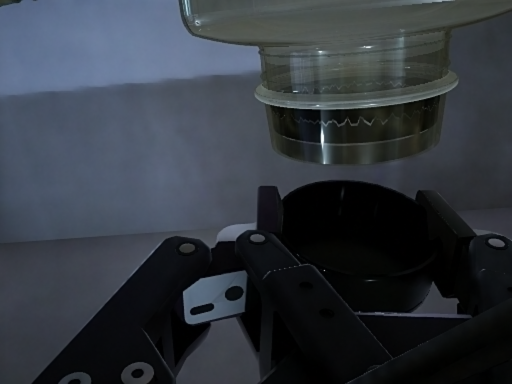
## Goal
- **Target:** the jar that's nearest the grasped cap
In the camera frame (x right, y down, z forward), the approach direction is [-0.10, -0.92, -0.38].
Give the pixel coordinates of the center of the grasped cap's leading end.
(356, 220)

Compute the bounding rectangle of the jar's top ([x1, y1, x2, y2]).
[272, 117, 439, 166]

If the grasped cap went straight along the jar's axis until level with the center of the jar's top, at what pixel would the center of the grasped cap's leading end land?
(355, 135)

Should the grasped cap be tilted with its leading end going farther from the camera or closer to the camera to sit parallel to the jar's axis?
Farther

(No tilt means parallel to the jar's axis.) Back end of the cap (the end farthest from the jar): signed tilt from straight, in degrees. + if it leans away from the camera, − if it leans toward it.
7.7°

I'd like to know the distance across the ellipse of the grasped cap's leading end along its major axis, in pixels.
173 px

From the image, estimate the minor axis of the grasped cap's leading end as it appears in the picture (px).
95 px

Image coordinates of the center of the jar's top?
(352, 138)

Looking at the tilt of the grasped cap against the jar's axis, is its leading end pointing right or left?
Right

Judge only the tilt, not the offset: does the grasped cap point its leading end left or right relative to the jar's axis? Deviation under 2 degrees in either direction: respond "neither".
Right

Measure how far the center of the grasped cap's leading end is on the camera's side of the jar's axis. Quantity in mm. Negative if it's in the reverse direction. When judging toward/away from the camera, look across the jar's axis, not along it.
-2.7

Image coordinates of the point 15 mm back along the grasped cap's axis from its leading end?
(350, 256)

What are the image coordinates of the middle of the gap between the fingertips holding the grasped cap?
(343, 210)
